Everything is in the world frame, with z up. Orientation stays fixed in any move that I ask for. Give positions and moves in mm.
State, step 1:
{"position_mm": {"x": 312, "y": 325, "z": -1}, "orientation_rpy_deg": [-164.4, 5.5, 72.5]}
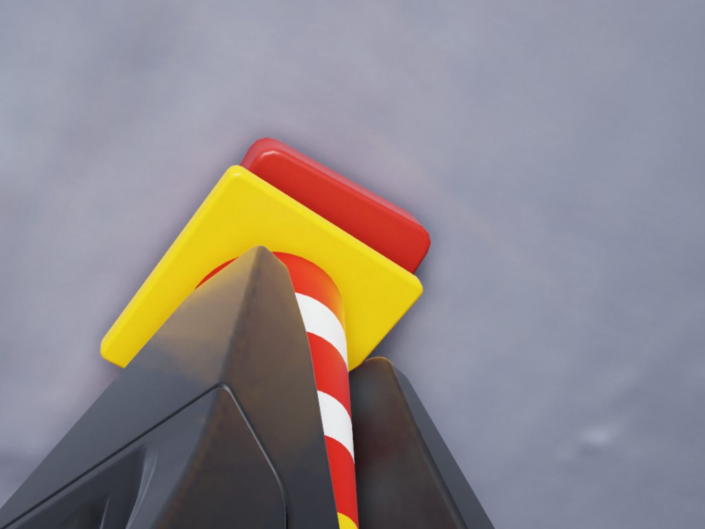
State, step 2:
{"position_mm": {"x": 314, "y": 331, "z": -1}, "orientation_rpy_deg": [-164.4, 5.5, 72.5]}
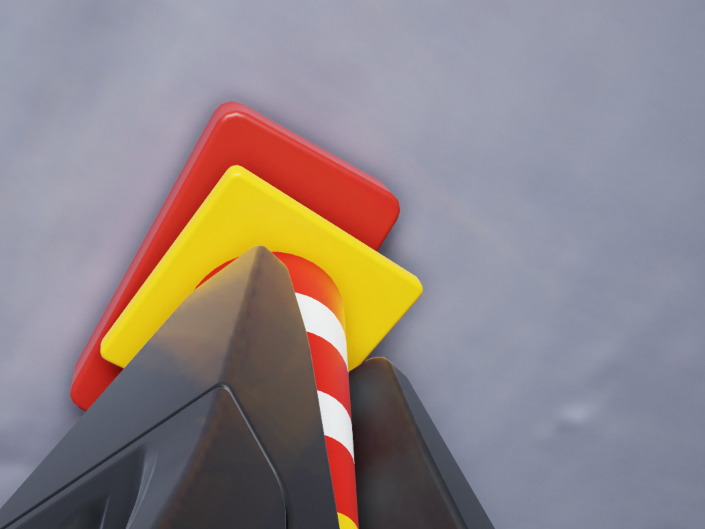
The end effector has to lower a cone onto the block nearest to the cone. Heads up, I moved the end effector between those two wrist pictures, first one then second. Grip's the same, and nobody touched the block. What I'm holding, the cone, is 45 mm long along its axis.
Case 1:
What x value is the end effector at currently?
314
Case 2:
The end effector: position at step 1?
{"x": 312, "y": 325, "z": -1}
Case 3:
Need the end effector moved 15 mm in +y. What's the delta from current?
{"x": 0, "y": 15, "z": 0}
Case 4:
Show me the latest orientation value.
[-164.4, 5.5, 72.5]
